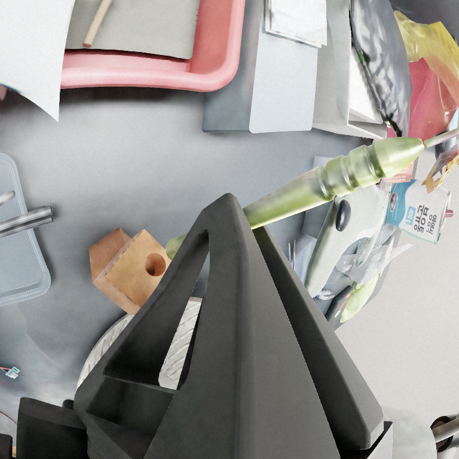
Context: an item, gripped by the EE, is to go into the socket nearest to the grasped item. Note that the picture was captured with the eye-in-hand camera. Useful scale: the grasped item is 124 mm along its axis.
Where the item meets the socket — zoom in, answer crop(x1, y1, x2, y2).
crop(120, 210, 220, 310)
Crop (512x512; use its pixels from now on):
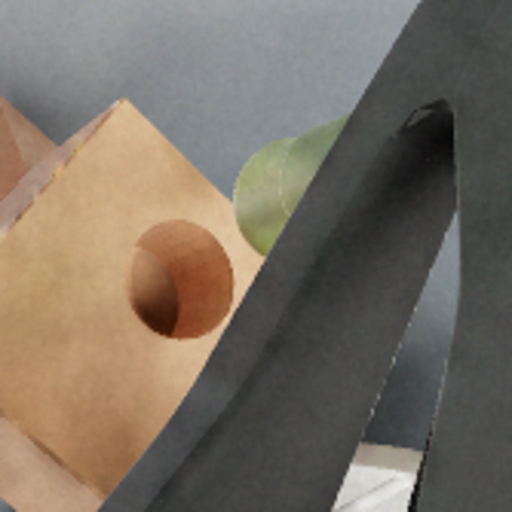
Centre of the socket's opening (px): [180, 279]
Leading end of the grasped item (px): [278, 208]
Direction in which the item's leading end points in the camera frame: [-0.69, 0.29, 0.66]
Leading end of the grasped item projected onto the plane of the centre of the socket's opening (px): [203, 242]
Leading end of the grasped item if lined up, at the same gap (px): [253, 248]
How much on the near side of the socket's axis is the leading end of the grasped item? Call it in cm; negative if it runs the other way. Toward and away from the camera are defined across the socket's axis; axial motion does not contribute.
-0.40
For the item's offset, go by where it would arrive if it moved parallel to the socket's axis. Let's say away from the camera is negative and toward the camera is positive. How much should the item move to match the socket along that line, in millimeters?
+4.0 mm
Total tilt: 1 degree
